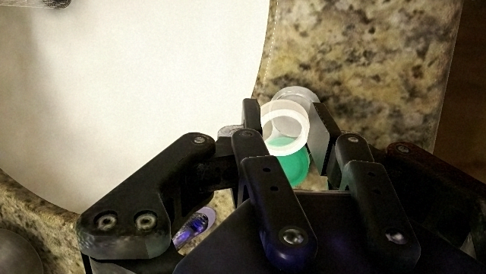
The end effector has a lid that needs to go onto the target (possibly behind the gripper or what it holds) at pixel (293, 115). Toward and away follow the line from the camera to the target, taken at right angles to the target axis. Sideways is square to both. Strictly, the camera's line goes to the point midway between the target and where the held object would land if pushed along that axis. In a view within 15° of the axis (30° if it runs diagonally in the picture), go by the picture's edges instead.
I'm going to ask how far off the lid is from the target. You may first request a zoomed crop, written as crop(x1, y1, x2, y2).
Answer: crop(220, 50, 350, 180)
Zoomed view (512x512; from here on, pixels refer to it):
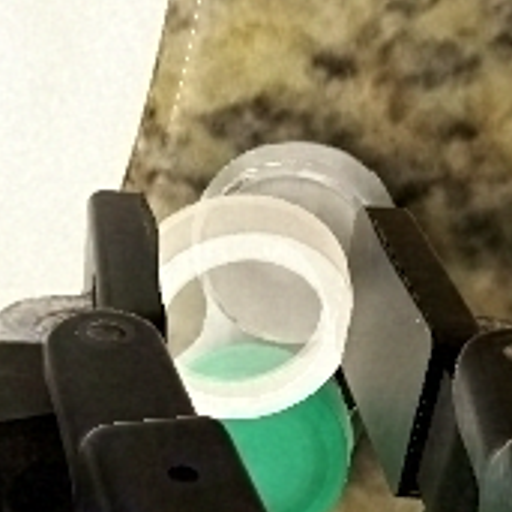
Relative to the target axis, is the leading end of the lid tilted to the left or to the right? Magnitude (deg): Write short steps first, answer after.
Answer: Leading end at [234, 295]
10 mm back along its center line: [244, 336]
If it were straight, that would be at [221, 322]
The difference has a component of 27.0 px to the right
At about 7.63 px/mm, that's 27.0 / 7.63 = 3.5 mm
Its tail end leans asin(3.5 / 10) = 20° that way, so its leading end points to the left
Answer: left, 20 deg
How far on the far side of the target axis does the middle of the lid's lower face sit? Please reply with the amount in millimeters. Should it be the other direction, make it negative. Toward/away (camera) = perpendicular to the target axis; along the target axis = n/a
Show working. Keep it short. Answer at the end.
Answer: Leading end at [234, 295], target at [288, 258]
Gap along the axis ≈ 14.2 mm
Pushed straight on, it lands at [251, 263]
Its miss has a component of 19.9 px further from the camera
Scale that way ≈ 6.43 px/mm
Offset = 19.9 / 6.43 = 3.1 mm
Answer: +3.1
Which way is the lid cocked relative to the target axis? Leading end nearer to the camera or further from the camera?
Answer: nearer
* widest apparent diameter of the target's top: 185 px
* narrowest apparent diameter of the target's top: 174 px
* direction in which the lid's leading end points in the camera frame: [-0.03, -0.57, 0.82]
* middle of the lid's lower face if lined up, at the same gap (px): [273, 291]
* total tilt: 21 deg
